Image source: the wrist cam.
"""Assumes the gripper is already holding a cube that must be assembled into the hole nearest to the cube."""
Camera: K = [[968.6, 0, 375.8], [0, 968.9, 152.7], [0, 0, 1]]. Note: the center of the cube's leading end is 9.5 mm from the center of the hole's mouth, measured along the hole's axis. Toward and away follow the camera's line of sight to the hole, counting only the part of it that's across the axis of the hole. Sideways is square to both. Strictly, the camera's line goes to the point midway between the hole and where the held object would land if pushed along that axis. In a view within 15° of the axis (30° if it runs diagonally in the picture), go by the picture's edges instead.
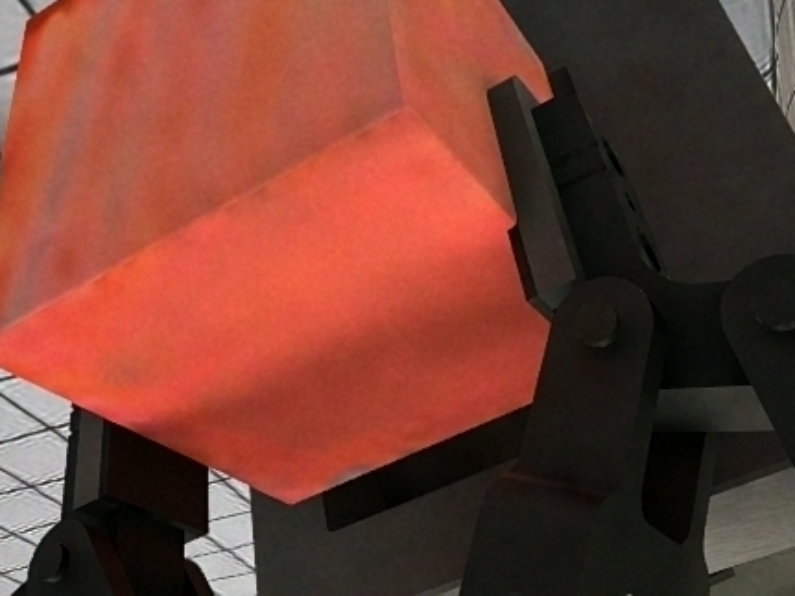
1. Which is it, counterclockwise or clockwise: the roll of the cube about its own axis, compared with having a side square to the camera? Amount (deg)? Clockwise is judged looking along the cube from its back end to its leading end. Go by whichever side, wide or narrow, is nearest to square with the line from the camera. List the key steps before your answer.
Across its leading end, its midline runs from x=270, y=347 to x=589, y=190
Square to the camera, that would run from x=295, y=418 to x=541, y=133
So it's rolled about 30° clockwise
Final answer: Clockwise, 30°
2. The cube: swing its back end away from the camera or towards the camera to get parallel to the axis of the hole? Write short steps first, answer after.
If it were straight, the cube would be seen about 41° from end-on
It's seen about 43° from end-on
Its back end leans 43 - 41 = 2° away from the camera, so its leading end points towards the camera
Final answer: Towards
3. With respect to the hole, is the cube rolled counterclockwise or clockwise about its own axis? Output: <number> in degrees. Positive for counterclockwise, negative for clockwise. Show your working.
Across its leading end, its midline runs from x=270, y=347 to x=589, y=190
Matched to the hole, that would run from x=270, y=345 to x=590, y=193
So it's rolled about 1° counterclockwise
Final answer: 1
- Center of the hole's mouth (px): x=447, y=290
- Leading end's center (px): x=420, y=273
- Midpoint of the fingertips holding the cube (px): x=321, y=224
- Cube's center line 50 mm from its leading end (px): x=256, y=130
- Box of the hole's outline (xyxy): [282, 65, 691, 538]
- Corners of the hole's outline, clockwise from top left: x=282, y=224, x=565, y=65, x=691, y=386, x=318, y=538
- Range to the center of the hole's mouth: 19.4 cm
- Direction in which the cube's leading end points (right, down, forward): [0.54, 0.53, 0.65]
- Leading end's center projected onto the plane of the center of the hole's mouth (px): x=446, y=291
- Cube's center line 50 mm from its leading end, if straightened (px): x=247, y=154
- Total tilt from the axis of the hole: 5°
